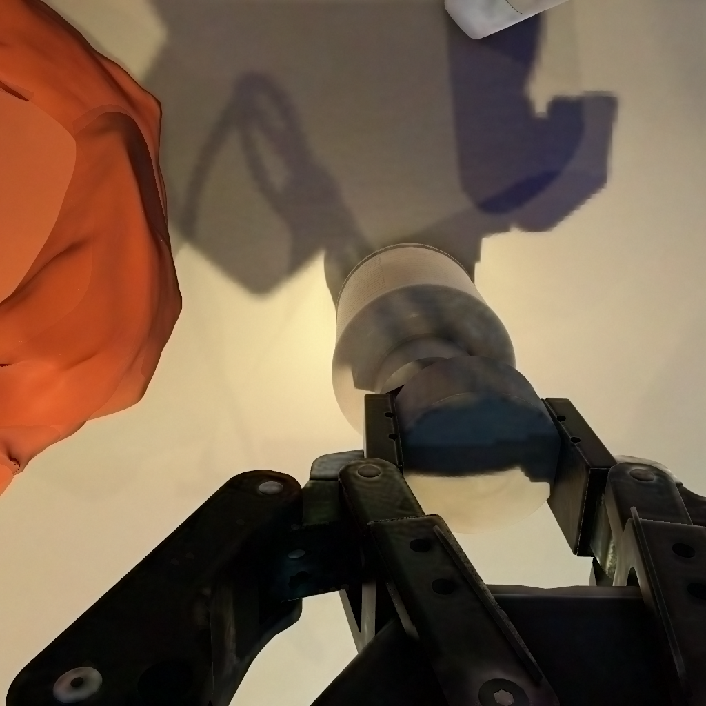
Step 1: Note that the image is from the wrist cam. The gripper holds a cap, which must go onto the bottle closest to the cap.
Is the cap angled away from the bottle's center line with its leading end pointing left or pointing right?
right
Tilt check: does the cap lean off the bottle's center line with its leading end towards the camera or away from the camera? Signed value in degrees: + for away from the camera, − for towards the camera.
-5
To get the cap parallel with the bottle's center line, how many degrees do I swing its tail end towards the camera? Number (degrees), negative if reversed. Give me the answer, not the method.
+5
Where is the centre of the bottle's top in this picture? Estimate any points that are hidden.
(433, 410)
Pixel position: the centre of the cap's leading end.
(464, 423)
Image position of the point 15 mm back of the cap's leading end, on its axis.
(474, 457)
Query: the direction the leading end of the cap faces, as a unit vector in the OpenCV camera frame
[0.01, -0.44, 0.90]
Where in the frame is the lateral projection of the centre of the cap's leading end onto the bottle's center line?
(439, 431)
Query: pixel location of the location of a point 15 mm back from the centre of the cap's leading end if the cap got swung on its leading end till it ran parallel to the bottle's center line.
(475, 451)
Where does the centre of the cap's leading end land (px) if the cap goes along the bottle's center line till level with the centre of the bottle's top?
(457, 402)
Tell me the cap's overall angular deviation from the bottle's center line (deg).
6°
